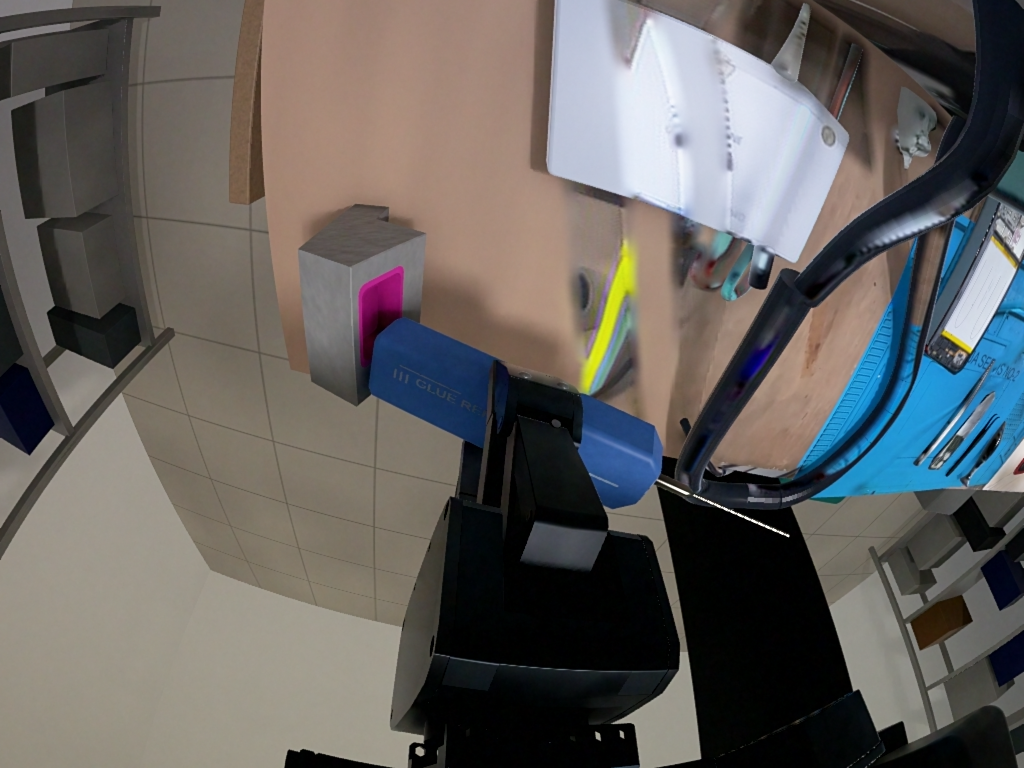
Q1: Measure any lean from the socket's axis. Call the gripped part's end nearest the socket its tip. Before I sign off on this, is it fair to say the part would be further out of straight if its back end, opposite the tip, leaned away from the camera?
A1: Yes
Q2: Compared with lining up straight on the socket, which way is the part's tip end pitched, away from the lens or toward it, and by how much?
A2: Toward the lens, 11°
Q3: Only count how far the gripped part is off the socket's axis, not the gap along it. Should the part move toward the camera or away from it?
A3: toward
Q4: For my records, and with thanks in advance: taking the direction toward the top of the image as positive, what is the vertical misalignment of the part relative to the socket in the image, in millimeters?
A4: -15.6 mm
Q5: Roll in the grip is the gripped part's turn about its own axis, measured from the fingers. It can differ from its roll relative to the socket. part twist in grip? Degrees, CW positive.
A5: -5°
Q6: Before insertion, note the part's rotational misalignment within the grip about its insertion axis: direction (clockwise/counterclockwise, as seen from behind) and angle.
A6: Counterclockwise, 5°
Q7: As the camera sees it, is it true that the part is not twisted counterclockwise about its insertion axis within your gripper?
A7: No
